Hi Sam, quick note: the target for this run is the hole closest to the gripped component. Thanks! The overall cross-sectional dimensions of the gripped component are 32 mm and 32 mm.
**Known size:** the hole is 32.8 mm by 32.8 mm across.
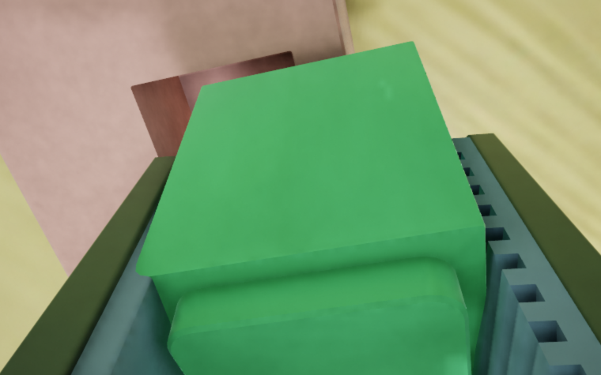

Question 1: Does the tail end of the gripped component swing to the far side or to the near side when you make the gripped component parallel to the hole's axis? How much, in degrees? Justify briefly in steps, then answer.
Leading end at [325, 151]
30 mm back along its center line: [330, 293]
If it were straight, that would be at [314, 258]
The difference has a component of 31.4 px to the far side
At about 6.95 px/mm, that's 31.4 / 6.95 = 4.5 mm
Its tail end leans asin(4.5 / 30) = 9° that way, so its leading end points to the near side
So: near side, 9 deg
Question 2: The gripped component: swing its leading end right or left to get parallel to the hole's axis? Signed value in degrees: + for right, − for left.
7
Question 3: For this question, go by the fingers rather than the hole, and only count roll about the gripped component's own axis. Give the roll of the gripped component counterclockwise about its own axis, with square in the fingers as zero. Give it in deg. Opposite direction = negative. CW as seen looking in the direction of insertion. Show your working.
Across its leading end, its midline runs from [233, 168] to [423, 133]
Square in the fingers, that would run from [230, 157] to [423, 145]
So it's rolled about 8° counterclockwise
So: 8
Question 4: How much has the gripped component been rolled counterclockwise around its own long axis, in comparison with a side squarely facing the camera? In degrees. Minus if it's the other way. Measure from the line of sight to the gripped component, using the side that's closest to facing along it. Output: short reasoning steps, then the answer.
Across its leading end, its midline runs from [233, 168] to [423, 133]
Square to the camera, that would run from [230, 155] to [423, 147]
So it's rolled about 10° counterclockwise
So: 10
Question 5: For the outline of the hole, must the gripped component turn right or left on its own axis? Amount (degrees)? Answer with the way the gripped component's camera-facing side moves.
left, 1 deg
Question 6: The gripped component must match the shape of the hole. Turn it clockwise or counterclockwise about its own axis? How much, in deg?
counterclockwise, 1 deg
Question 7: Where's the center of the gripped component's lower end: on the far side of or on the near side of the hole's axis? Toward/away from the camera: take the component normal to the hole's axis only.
near side
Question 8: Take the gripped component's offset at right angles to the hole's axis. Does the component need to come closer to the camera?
No.
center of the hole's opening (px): [233, 146]
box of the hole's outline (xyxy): [130, 50, 328, 225]
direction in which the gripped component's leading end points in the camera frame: [0.02, -0.62, 0.78]
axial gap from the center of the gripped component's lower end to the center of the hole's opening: 17.2 mm
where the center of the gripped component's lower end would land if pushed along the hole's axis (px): [329, 115]
